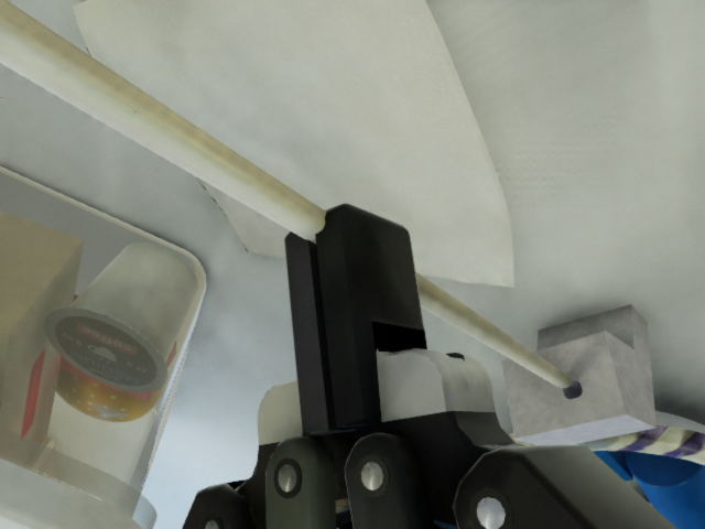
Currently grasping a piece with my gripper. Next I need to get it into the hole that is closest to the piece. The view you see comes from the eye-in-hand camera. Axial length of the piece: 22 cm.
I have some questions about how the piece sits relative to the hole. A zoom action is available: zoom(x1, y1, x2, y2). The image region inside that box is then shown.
zoom(510, 320, 630, 440)
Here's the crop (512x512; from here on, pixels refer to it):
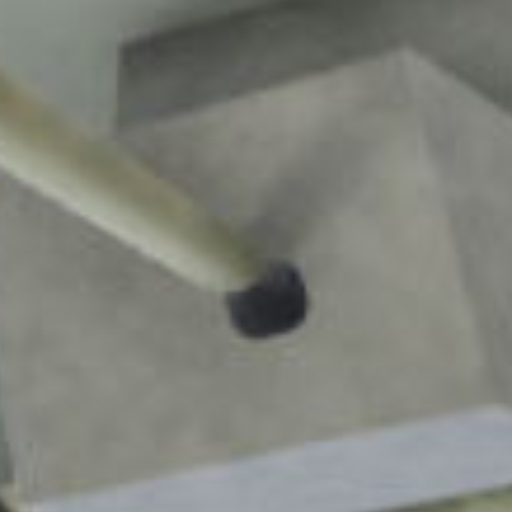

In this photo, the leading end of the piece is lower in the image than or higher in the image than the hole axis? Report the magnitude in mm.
1.0 mm higher

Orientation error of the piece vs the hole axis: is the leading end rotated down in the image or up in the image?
down

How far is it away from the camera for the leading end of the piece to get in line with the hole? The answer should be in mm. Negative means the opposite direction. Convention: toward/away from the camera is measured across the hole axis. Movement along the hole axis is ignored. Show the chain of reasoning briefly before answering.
Leading end at [238, 271], hole at [266, 299]
Gap along the axis ≈ 0.3 mm
Pushed straight in, it lands at [239, 271]
Its miss has a component of 35.5 px farther from the camera
Scale that way ≈ 13.68 px/mm
Offset = 35.5 / 13.68 = 2.6 mm
Final answer: -2.6

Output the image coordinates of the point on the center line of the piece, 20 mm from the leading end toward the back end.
[123, 198]

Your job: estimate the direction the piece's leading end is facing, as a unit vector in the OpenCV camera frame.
[0.62, 0.37, 0.70]

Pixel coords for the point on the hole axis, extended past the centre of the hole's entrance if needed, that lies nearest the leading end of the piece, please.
[264, 298]
